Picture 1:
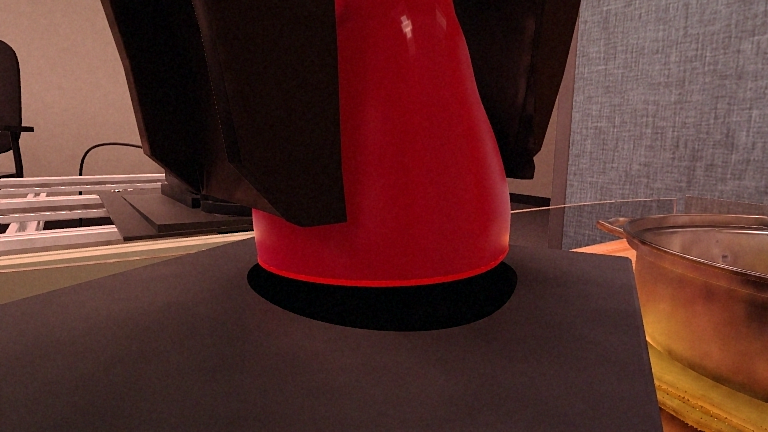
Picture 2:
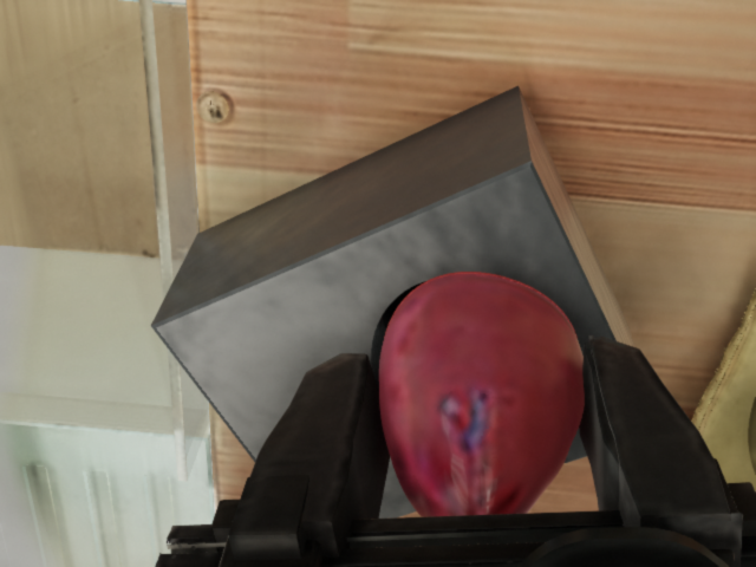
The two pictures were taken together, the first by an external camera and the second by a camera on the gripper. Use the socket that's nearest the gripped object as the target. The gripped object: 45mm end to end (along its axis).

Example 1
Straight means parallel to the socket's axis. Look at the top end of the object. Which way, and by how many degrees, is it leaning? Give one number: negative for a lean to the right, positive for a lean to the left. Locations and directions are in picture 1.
+3°
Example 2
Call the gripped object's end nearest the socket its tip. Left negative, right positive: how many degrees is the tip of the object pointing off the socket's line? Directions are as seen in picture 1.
3°
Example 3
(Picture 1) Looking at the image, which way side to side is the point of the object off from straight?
Right
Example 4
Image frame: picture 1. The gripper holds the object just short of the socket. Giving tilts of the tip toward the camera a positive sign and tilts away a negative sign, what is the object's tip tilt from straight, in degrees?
+3°
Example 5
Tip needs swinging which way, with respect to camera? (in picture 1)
Away from the camera.
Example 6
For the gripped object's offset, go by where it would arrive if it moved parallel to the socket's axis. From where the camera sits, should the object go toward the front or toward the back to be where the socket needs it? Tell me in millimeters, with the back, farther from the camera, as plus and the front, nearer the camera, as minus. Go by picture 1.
-3.1 mm
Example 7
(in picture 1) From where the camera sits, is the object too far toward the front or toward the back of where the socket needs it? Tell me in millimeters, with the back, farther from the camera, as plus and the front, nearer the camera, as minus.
+3.1 mm
